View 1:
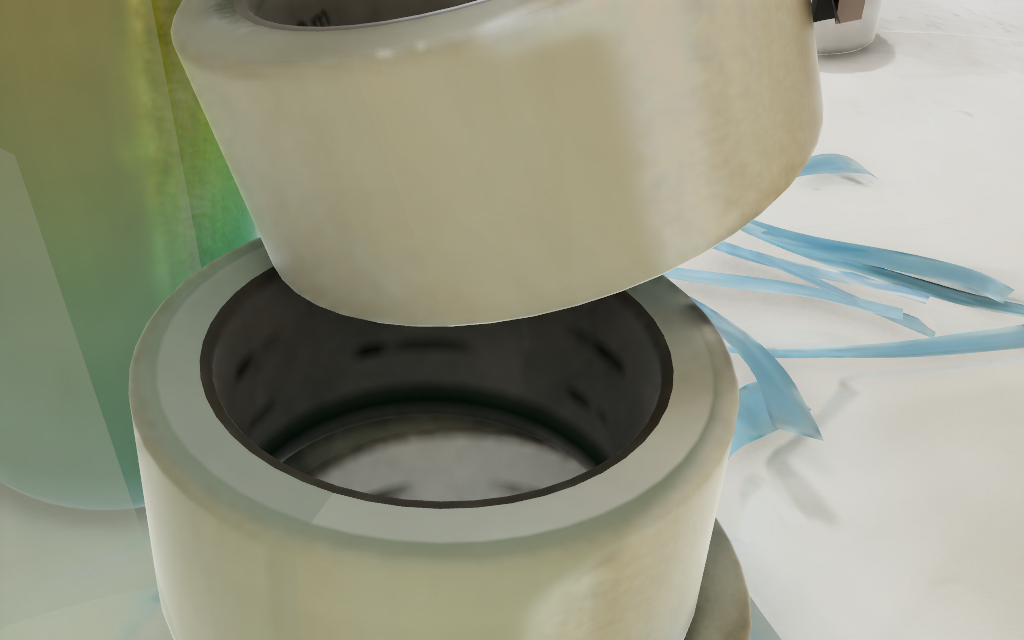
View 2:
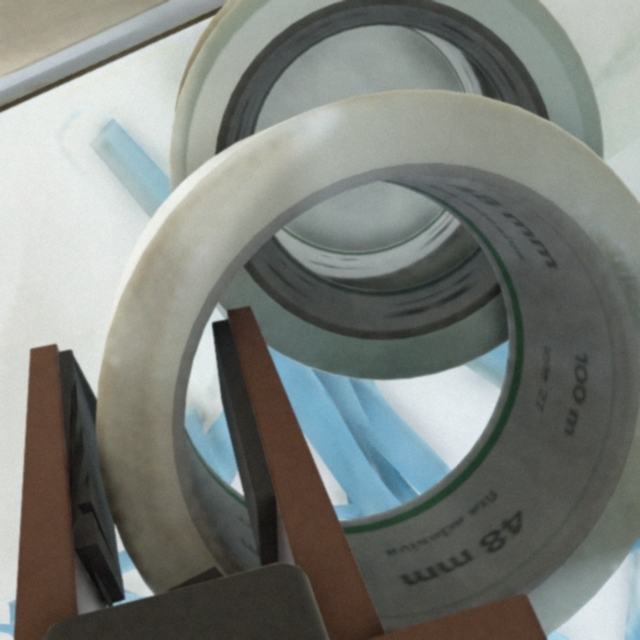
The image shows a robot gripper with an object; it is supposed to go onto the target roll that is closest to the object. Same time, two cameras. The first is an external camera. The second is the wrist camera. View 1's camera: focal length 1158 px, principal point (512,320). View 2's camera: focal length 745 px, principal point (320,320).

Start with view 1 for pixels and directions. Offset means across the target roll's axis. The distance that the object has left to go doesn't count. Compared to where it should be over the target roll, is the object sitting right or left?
right
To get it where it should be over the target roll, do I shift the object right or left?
left
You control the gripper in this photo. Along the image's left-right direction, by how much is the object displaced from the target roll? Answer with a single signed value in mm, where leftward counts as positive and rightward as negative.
-15.3 mm
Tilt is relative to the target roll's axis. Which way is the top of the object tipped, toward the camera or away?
toward
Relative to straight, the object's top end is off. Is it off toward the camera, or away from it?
toward
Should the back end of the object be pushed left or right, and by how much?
Right, 18.5°
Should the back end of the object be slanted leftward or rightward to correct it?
It should be slanted rightward.
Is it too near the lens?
No
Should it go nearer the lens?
Yes
